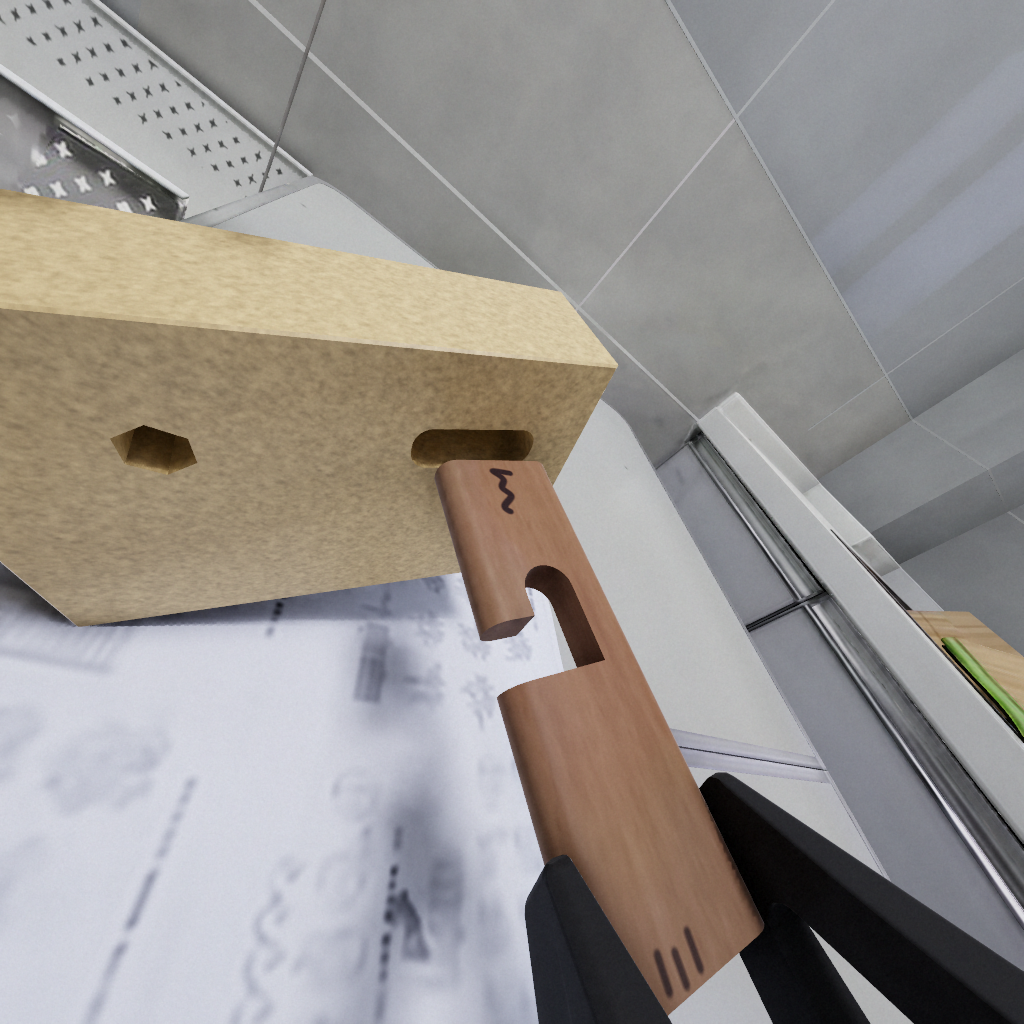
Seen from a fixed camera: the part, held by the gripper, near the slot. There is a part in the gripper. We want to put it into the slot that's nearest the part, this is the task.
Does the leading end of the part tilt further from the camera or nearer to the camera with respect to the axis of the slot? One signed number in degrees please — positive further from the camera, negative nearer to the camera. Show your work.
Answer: Leading end at [491, 473]
50 mm back along its center line: [569, 676]
If it were straight, that would be at [571, 674]
The difference has a component of 1.1 px further from the camera
At about 0.98 px/mm, that's 1.1 / 0.98 = 1.1 mm
Its tail end leans asin(1.1 / 50) = 1° that way, so its leading end points nearer to the camera
Answer: -1
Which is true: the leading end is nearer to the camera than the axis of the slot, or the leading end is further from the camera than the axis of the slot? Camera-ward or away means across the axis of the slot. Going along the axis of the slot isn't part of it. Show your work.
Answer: Leading end at [491, 473], slot at [475, 449]
Gap along the axis ≈ 6.8 mm
Pushed straight in, it lands at [484, 454]
Its miss has a component of 8.5 px further from the camera
Scale that way ≈ 2.68 px/mm
Offset = 8.5 / 2.68 = 3.2 mm
Answer: further
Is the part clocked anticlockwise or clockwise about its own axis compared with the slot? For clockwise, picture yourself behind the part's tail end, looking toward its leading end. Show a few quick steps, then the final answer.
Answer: Across its leading end, its midline runs from [435, 473] to [540, 473]
Matched to the slot, that would run from [434, 476] to [542, 471]
So it's rolled about 3° clockwise
Answer: clockwise
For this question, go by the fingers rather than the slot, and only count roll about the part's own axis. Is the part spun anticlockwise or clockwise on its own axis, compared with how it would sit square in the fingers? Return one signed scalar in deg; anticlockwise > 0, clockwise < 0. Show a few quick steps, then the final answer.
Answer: Across its leading end, its midline runs from [435, 473] to [540, 473]
Square in the fingers, that would run from [434, 475] to [541, 472]
So it's rolled about 2° clockwise
Answer: -2
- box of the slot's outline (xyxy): [410, 429, 533, 467]
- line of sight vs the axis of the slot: 47°
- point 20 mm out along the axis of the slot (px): [499, 511]
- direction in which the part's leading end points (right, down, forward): [-0.31, -0.79, 0.52]
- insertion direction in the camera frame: [-0.32, -0.78, 0.54]
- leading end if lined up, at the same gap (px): [482, 468]
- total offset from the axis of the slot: 3.5 mm
